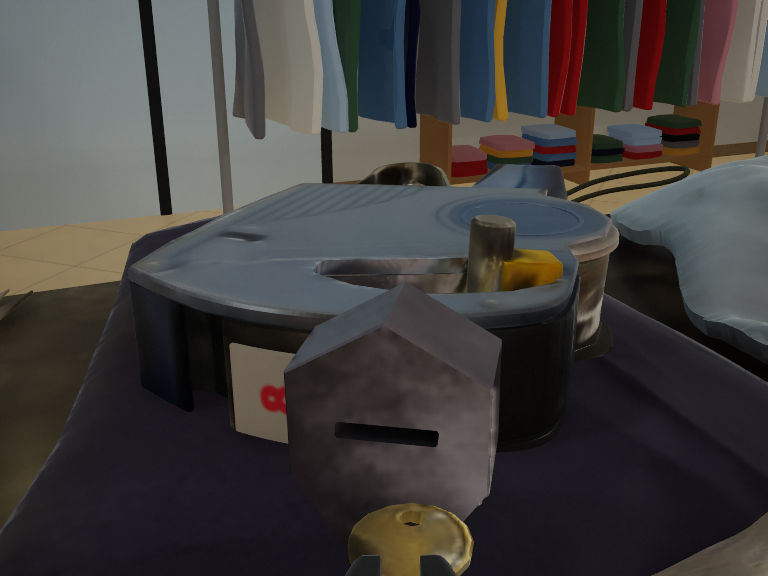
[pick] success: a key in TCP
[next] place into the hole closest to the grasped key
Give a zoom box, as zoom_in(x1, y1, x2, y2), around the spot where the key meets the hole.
zoom_in(240, 256, 560, 576)
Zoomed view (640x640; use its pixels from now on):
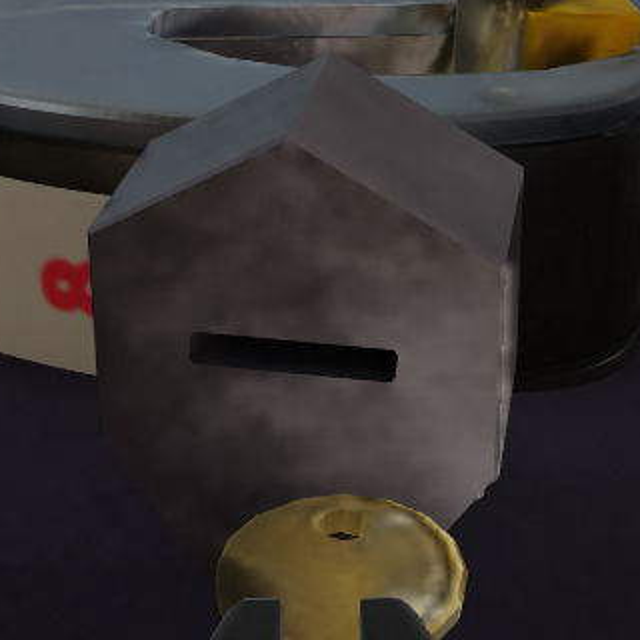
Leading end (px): (339, 502)
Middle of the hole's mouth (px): (291, 356)
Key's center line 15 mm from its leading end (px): (336, 629)
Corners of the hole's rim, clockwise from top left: (187, 330), (398, 350), (397, 383), (188, 363)
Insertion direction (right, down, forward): [0.21, -0.35, 0.91]
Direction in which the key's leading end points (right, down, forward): [0.05, -0.36, 0.93]
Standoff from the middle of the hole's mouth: 25 mm
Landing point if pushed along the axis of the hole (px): (385, 347)
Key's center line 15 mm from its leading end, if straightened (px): (302, 625)
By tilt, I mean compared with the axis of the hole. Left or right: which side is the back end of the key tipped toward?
Right
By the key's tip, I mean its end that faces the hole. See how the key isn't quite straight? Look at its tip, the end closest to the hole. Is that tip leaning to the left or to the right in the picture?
Left
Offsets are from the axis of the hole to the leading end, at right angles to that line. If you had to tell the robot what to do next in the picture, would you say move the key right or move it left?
I'd say move it left.
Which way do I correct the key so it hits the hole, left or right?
left
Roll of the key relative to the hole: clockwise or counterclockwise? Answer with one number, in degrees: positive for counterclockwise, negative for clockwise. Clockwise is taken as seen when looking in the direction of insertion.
1
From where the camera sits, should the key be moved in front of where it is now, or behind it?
behind
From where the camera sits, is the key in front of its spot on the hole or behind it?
in front
